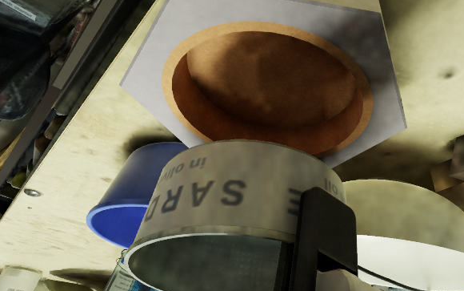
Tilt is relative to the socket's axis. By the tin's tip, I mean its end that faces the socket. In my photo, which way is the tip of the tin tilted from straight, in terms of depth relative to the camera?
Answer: Away from the camera

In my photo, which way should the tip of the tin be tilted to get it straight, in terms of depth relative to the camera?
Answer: Toward the camera

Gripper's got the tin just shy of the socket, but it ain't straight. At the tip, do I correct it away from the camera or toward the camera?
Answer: Toward

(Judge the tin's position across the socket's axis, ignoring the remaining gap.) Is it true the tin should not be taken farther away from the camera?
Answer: Yes

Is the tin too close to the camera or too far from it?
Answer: Too far

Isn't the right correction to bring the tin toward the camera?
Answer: Yes
